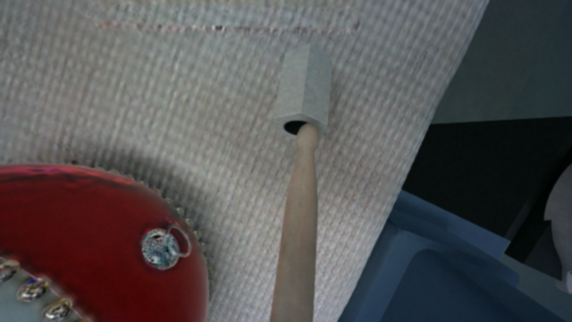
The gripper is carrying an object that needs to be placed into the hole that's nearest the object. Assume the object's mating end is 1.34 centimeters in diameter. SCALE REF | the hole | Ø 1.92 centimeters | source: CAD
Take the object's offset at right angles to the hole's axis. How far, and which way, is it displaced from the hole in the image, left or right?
5.7 mm right

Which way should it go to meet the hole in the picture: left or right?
Left

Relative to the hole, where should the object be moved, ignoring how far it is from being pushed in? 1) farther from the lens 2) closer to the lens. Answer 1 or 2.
1

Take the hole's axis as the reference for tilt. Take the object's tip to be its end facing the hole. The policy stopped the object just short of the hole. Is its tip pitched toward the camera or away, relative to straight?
Its tip is pitched away from the camera.

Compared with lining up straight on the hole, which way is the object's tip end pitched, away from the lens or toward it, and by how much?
Away from the lens, 13°
